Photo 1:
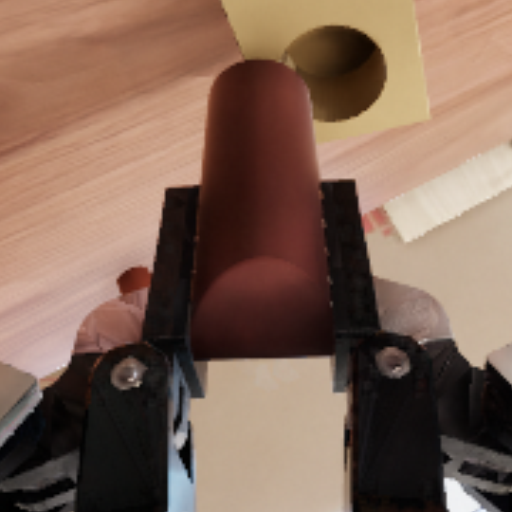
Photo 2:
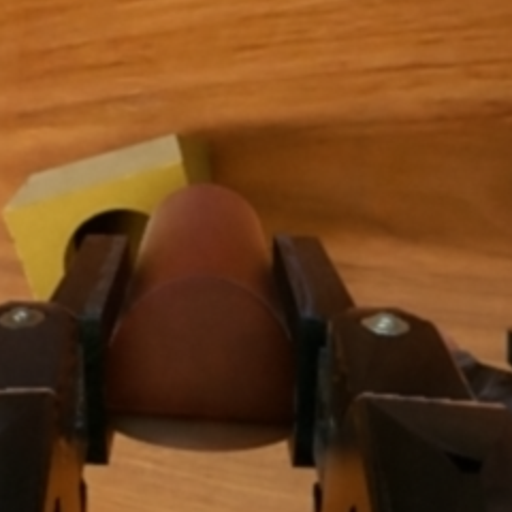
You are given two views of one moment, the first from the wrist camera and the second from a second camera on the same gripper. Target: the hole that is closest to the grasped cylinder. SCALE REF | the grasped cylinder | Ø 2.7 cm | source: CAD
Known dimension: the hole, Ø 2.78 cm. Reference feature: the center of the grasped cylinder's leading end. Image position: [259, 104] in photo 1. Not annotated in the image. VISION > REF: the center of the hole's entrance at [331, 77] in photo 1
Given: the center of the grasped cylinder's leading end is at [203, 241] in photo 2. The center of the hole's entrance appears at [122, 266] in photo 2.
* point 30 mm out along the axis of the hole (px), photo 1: [334, 150]
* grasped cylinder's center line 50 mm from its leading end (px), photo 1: [262, 247]
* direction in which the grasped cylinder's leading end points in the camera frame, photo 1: [-0.04, -0.73, 0.68]
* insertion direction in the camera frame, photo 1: [0.04, -0.73, 0.69]
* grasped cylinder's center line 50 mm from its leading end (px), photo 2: [202, 329]
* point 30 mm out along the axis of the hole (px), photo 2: [117, 317]
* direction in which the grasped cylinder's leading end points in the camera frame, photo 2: [0.05, -0.35, 0.94]
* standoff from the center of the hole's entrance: 2.1 mm
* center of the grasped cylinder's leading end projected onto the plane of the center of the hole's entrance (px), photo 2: [203, 238]
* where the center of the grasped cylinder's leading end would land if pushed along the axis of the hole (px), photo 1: [260, 99]

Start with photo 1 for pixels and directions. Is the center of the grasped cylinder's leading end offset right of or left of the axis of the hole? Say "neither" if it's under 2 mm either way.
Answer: left

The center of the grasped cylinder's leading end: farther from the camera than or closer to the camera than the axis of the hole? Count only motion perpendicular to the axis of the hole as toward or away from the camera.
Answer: farther

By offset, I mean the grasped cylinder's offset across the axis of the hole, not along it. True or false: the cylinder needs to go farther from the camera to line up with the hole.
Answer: False

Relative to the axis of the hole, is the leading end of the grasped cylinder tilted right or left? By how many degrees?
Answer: left, 5°

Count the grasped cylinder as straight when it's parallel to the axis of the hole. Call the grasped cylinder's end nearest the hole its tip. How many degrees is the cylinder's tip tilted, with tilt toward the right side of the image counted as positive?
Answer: -5°

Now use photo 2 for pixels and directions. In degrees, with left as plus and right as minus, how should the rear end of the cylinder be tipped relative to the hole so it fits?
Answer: -5°
